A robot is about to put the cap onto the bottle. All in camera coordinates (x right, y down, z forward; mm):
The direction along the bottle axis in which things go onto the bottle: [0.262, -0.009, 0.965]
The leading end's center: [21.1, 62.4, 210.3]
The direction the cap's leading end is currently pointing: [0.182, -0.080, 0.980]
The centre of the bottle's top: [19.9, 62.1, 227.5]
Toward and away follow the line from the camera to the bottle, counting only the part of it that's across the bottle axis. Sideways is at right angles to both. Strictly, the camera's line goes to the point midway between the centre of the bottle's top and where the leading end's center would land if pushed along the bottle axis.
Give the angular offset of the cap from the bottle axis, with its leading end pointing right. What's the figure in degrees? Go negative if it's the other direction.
-6

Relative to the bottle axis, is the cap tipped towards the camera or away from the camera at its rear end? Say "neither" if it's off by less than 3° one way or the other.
neither

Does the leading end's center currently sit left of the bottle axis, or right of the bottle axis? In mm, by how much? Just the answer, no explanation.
Right, 5.0 mm
